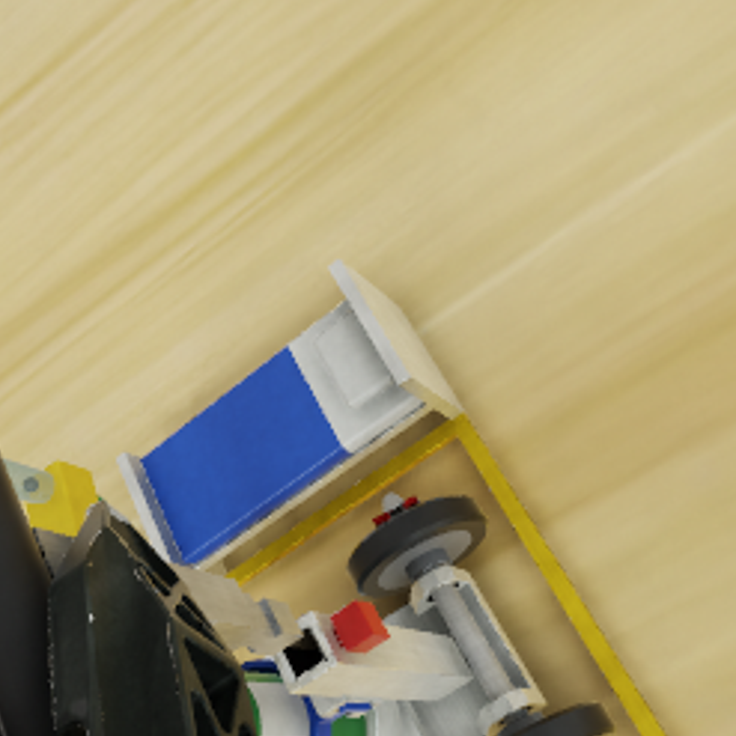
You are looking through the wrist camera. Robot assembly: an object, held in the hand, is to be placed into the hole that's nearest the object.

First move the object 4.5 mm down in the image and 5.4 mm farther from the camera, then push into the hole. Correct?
Not yet. Tilt the object's rear end 5 deg farther from the camera, pivoting on its leading end. Then make that move, and guide it straight in.
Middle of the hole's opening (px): (300, 652)
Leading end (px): (286, 630)
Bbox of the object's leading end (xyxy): [266, 608, 306, 652]
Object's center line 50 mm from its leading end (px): (177, 610)
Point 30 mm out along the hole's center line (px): (234, 644)
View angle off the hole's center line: 29 deg
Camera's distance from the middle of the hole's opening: 26.2 cm
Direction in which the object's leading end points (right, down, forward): [0.45, 0.23, 0.86]
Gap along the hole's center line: 17.3 mm
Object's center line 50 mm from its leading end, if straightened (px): (156, 611)
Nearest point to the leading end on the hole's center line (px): (263, 647)
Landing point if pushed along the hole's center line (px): (321, 635)
